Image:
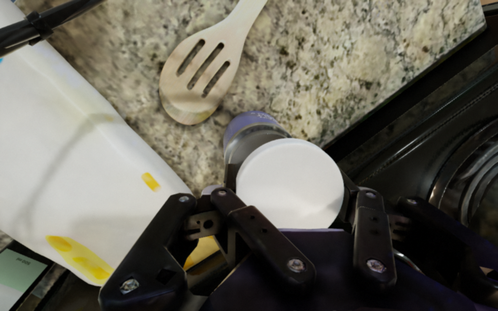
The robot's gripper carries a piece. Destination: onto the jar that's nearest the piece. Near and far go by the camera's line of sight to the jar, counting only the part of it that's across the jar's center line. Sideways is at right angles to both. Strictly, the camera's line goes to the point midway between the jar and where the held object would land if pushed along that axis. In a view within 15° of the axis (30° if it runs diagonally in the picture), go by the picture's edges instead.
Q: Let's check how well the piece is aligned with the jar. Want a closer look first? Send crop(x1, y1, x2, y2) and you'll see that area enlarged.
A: crop(180, 90, 350, 260)
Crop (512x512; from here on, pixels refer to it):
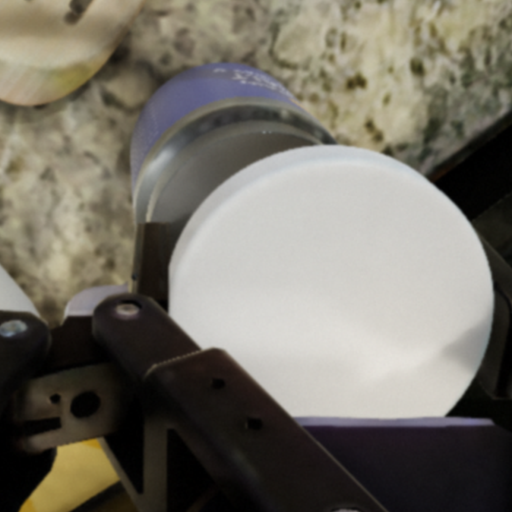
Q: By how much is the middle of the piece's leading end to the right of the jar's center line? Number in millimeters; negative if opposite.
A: 6
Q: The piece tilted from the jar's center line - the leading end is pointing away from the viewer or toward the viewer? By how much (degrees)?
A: 7° away
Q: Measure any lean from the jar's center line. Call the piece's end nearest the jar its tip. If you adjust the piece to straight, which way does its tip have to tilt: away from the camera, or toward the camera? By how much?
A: Toward the camera, 7 degrees
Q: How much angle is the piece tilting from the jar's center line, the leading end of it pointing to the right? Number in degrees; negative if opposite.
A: 1
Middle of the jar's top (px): [260, 241]
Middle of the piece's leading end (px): [321, 300]
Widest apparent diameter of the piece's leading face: 313 px
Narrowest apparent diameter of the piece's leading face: 288 px
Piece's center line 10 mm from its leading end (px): [332, 320]
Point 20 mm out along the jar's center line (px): [277, 277]
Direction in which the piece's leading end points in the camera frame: [-0.06, -0.26, 0.96]
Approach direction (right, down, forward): [-0.13, -0.35, 0.93]
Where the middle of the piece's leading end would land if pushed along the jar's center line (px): [281, 230]
